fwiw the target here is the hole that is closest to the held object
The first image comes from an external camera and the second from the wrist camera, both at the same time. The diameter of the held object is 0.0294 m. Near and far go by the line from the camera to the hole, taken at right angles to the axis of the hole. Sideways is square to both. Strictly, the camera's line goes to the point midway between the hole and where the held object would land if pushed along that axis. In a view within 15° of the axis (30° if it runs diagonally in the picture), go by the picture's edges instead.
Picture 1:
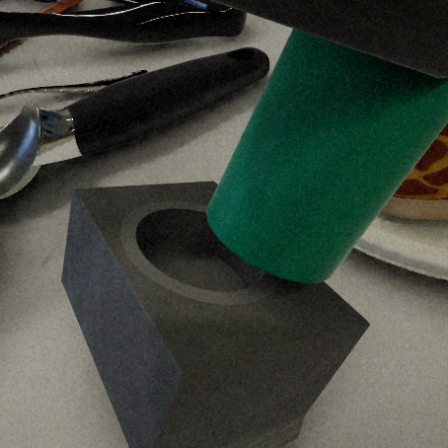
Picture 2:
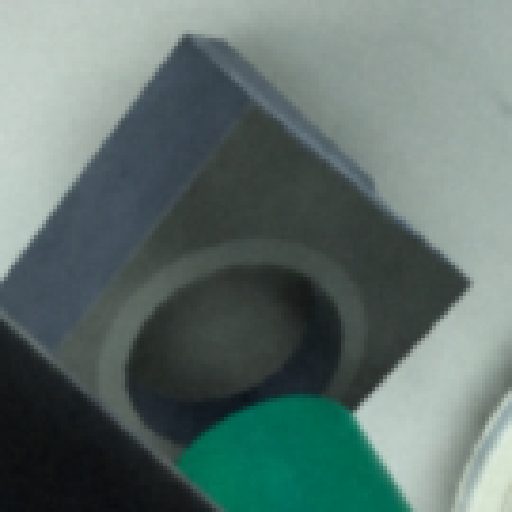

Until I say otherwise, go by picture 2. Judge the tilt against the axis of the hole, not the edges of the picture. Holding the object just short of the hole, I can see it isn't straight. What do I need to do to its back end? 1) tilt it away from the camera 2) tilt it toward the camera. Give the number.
2
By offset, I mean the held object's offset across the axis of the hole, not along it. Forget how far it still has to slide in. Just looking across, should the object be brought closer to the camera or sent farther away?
closer
